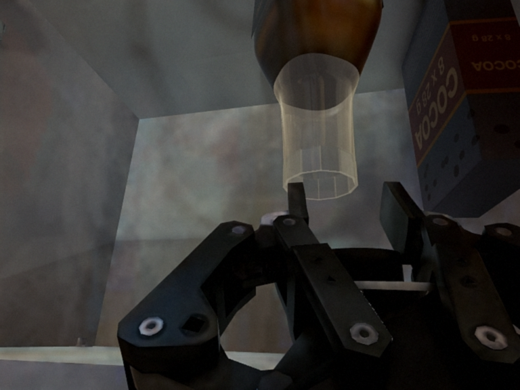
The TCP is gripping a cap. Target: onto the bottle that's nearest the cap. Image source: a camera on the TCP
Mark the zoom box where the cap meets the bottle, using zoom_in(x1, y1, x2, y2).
zoom_in(230, 90, 480, 340)
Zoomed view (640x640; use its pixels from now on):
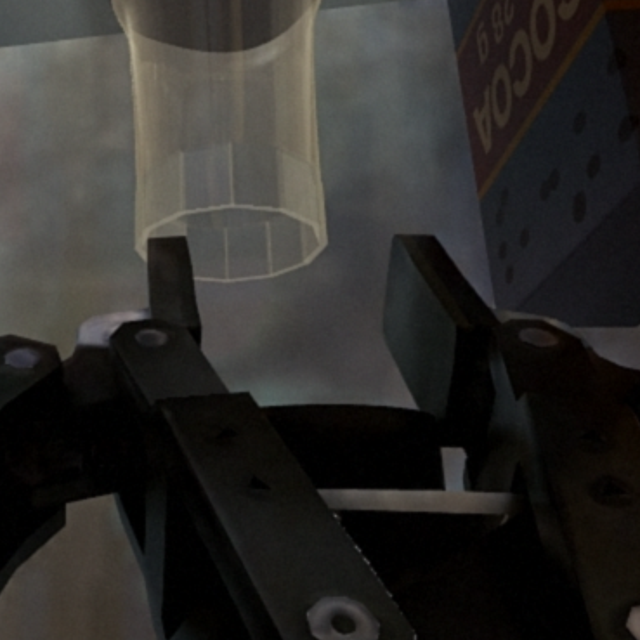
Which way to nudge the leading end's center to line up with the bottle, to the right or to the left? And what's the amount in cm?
1.18 cm left
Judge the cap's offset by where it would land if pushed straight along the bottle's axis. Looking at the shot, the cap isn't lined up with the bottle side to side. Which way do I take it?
Left
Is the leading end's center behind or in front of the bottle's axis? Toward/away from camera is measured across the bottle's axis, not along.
In front
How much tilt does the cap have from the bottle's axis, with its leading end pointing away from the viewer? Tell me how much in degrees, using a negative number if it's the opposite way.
-5
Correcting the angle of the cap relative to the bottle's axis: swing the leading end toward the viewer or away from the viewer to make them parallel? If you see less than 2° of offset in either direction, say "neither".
Away
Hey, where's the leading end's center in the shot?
[306, 422]
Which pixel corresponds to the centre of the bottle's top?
[229, 247]
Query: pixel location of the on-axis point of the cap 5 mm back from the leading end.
[308, 452]
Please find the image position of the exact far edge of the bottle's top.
[233, 281]
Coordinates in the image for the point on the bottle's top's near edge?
[223, 205]
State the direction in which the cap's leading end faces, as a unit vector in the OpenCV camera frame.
[0.01, -0.96, 0.30]
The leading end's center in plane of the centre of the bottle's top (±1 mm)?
No
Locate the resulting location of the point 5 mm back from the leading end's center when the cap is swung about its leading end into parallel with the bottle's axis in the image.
[308, 452]
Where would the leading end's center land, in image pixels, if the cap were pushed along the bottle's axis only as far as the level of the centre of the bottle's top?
[294, 236]
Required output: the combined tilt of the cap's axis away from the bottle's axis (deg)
5
